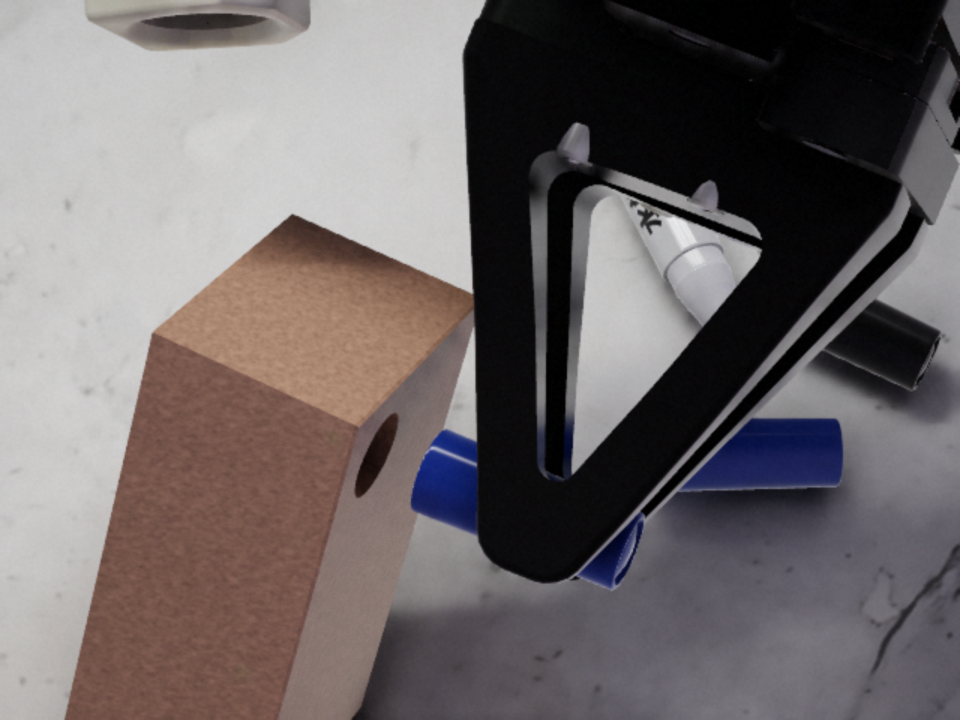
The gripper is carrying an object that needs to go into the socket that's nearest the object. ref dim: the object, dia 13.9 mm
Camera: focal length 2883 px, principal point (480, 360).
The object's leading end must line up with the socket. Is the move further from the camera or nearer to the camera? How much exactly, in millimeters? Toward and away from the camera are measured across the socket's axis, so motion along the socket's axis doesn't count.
1.2 mm nearer

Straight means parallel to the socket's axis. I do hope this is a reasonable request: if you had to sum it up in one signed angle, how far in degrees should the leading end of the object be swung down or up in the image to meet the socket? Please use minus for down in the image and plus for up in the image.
+2°

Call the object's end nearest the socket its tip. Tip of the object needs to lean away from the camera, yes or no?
No

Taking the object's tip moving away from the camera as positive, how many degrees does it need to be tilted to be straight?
-2°
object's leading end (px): (429, 469)
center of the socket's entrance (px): (376, 455)
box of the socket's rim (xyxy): [354, 412, 398, 497]
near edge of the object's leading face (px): (420, 465)
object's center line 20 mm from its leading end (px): (545, 518)
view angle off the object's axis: 76°
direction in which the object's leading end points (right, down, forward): [-0.90, -0.36, 0.24]
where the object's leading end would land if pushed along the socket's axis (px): (382, 447)
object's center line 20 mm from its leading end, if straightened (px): (544, 522)
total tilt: 3°
